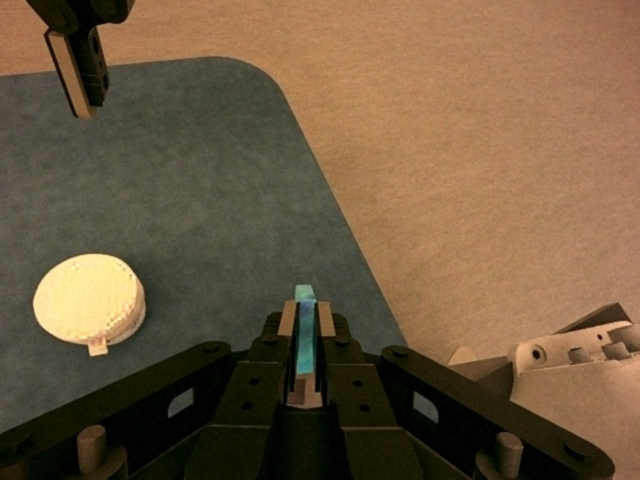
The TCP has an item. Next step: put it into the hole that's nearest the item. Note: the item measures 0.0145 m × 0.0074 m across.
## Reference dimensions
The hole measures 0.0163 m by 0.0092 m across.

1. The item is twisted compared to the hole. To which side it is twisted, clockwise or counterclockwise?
Counterclockwise
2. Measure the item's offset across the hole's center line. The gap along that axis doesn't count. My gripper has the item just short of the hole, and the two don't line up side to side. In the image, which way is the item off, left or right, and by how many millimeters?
Right, 1.9 mm
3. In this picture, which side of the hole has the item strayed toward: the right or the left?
It has strayed toward the right.
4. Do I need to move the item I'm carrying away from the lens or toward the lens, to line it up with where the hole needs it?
I need to move it toward the lens.
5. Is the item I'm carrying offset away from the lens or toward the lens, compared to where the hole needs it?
It's offset away from the lens.
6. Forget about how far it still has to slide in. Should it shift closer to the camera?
Yes
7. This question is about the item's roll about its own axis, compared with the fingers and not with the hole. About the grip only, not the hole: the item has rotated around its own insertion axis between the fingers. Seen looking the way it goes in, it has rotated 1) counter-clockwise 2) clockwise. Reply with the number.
1
